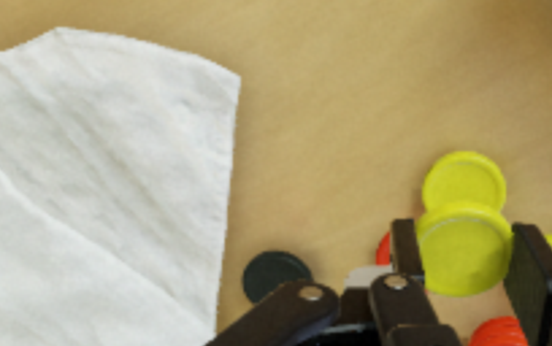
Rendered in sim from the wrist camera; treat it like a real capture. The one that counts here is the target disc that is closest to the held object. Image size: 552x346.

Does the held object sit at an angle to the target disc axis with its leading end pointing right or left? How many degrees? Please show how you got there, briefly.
Leading end at (458, 245)
10 mm back along its center line: (463, 265)
If it were straight, that would be at (459, 262)
The difference has a component of 4.0 px right
At about 3.58 px/mm, that's 4.0 / 3.58 = 1.1 mm
Its back end leans asin(1.1 / 10) = 6° that way, so its leading end points left
=> 6° left
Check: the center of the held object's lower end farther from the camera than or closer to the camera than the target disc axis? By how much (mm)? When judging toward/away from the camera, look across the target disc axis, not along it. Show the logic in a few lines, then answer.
Leading end at (458, 245), target disc at (463, 194)
Gap along the axis ≈ 51.0 mm
Pushed straight on, it lands at (458, 180)
Its miss has a component of 14.1 px closer to the camera
Scale that way ≈ 2.42 px/mm
Offset = 14.1 / 2.42 = 5.8 mm
=> 5.8 mm closer
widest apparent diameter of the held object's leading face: 108 px
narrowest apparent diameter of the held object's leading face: 87 px
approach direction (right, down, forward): [0.15, -0.42, 0.90]
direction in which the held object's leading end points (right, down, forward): [0.02, -0.51, 0.86]
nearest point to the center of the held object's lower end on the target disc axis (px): (465, 262)
